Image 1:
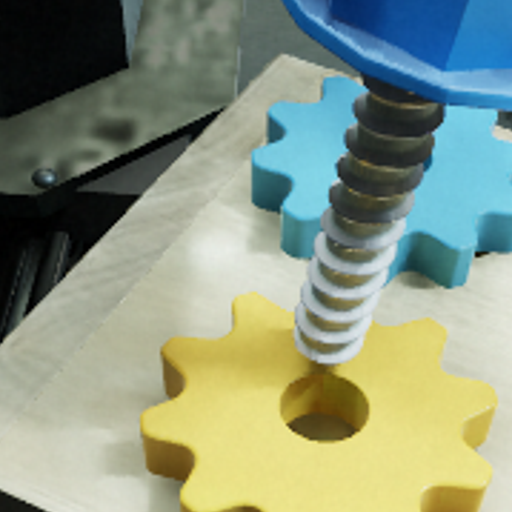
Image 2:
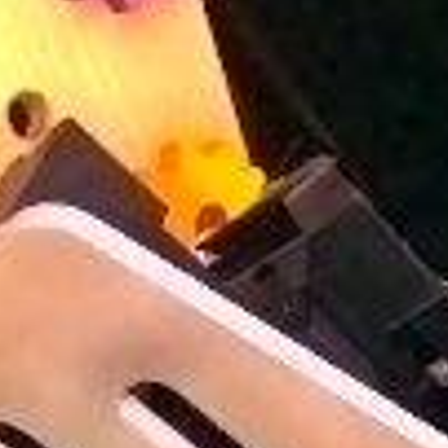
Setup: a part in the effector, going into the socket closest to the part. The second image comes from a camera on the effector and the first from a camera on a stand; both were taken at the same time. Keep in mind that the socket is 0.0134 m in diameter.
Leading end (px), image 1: (324,343)
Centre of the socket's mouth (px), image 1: (324,407)
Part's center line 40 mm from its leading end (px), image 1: (406,87)
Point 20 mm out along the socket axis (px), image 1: (334,305)
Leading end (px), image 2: (207,250)
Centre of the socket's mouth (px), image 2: (212,226)
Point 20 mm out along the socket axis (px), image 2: (260,226)
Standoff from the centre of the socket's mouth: 4.1 mm
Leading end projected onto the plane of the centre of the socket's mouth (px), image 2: (197,250)
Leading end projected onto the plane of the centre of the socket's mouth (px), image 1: (322,363)
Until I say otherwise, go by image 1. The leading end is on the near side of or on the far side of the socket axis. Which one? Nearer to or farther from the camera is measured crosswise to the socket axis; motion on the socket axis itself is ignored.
Far side
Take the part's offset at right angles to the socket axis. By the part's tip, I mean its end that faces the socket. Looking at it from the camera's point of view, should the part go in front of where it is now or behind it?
front
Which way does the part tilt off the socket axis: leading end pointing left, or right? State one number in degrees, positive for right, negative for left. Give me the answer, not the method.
-10
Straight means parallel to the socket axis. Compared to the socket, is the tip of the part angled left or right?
Left.
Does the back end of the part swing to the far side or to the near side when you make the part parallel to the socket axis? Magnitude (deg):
Near side, 5°
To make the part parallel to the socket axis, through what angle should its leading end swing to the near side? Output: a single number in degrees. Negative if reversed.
-5
